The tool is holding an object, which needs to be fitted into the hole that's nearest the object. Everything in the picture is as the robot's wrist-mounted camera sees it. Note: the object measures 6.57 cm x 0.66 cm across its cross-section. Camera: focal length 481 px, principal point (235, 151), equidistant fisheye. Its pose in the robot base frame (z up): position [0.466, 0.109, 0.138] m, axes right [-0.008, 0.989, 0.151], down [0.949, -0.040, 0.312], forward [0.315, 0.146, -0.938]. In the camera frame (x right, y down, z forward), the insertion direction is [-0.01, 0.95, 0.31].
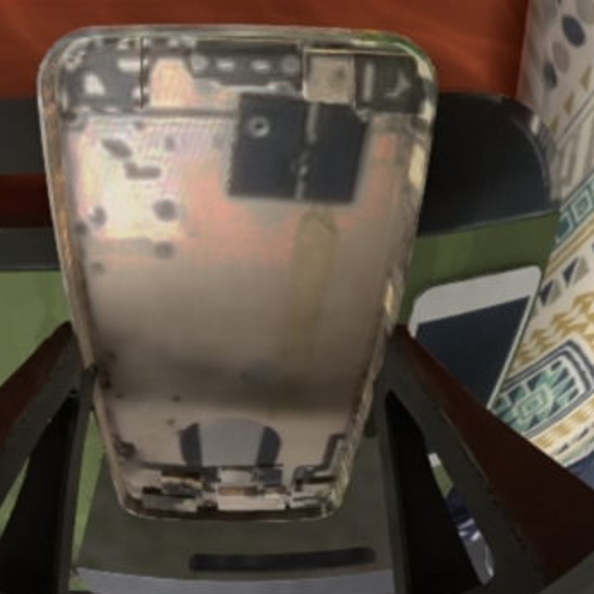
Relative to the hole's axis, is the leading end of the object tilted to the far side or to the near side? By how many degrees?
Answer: 1° to the far side

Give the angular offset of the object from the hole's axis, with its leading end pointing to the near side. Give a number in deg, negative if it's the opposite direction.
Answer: -1

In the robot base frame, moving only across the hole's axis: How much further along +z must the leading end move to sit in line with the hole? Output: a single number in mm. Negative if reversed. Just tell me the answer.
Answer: +6.7

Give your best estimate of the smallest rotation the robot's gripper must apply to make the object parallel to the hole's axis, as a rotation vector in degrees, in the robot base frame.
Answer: [0, -1, 0]

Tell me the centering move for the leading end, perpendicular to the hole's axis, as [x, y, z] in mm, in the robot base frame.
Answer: [0.0, 18.1, 6.7]

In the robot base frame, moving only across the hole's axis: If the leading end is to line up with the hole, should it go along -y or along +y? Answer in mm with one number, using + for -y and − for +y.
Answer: -18.1

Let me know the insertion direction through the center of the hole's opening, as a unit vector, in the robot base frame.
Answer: [1.00, 0.00, 0.00]

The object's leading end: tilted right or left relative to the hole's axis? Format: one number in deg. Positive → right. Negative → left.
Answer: -1

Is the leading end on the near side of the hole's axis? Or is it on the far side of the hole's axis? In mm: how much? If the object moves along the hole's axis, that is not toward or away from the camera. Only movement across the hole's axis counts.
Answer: 1.6 mm to the far side

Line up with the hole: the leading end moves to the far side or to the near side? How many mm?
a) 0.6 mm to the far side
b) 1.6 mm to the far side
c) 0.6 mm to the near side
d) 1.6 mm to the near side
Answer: d

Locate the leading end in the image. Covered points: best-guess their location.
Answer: (229, 514)

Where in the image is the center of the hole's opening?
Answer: (283, 562)

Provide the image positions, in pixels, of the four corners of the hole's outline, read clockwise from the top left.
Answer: (189, 553), (373, 545), (377, 562), (187, 570)

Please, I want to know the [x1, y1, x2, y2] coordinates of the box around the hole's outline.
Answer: [187, 545, 377, 570]

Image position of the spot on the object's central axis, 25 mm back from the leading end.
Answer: (230, 475)

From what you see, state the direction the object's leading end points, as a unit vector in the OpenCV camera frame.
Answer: [-0.02, 0.94, 0.33]

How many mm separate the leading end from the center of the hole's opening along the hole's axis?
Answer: 32.9 mm

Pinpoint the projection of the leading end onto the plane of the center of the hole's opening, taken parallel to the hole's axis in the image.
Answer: (229, 554)

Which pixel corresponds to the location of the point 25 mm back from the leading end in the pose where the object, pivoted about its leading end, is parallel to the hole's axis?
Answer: (229, 474)
